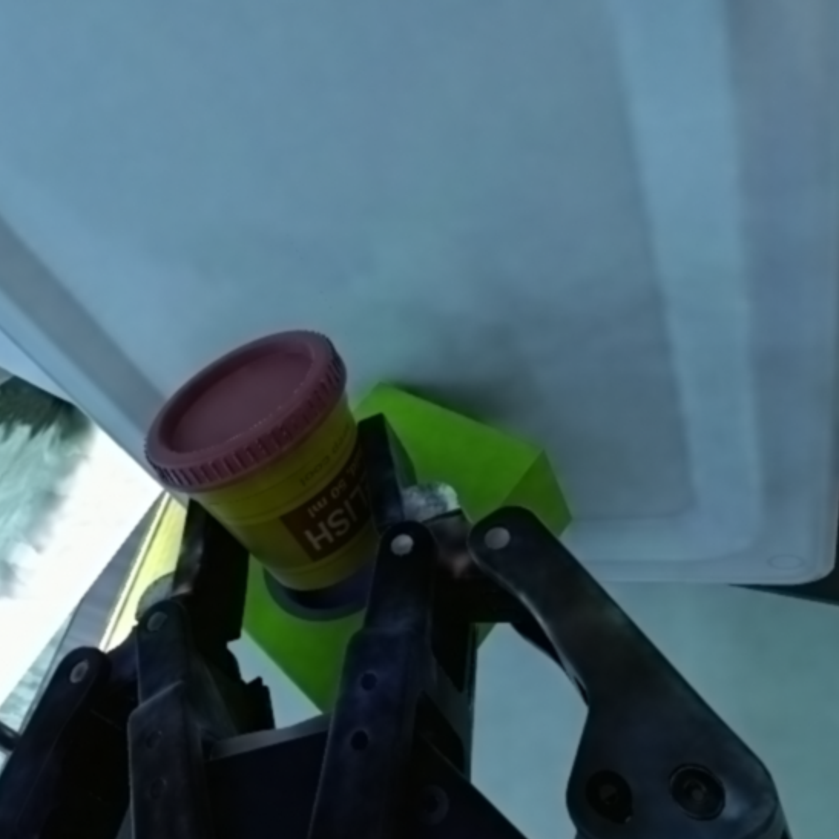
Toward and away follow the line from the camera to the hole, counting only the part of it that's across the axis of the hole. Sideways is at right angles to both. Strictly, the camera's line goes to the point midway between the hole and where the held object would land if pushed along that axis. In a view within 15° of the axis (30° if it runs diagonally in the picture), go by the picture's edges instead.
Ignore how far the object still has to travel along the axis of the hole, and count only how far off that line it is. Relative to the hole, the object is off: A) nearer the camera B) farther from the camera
A
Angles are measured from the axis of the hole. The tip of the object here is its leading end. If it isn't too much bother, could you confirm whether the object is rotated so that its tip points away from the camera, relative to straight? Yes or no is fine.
No
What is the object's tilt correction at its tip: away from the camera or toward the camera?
The tip needs 11° away from the camera.
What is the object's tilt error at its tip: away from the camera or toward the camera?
The tip is off by 11° toward the camera.
